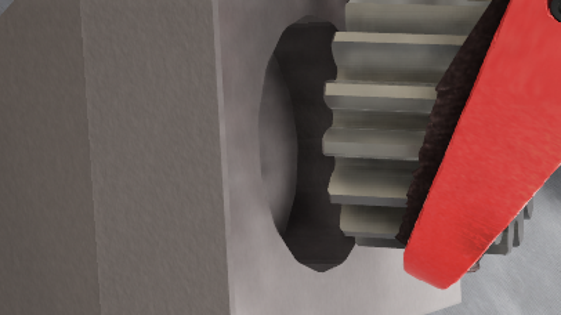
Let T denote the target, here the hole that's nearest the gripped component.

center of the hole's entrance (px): (320, 144)
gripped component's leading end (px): (364, 117)
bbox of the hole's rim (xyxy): [258, 17, 374, 272]
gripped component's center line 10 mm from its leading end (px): (423, 120)
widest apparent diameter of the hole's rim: 256 px
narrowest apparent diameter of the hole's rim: 114 px
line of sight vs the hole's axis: 63°
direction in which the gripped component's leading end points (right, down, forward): [-0.98, -0.06, 0.21]
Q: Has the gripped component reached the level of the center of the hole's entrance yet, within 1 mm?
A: no
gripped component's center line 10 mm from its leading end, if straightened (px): (420, 115)
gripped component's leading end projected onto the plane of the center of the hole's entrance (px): (311, 119)
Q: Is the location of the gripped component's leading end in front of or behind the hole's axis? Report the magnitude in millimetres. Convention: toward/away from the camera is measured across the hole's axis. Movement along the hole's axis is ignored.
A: in front, 2.8 mm
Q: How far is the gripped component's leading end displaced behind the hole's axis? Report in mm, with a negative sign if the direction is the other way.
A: -2.8
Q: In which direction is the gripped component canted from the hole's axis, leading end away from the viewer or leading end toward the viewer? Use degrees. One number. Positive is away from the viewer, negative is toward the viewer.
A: -7
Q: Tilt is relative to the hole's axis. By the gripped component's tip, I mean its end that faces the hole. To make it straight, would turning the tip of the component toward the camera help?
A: No
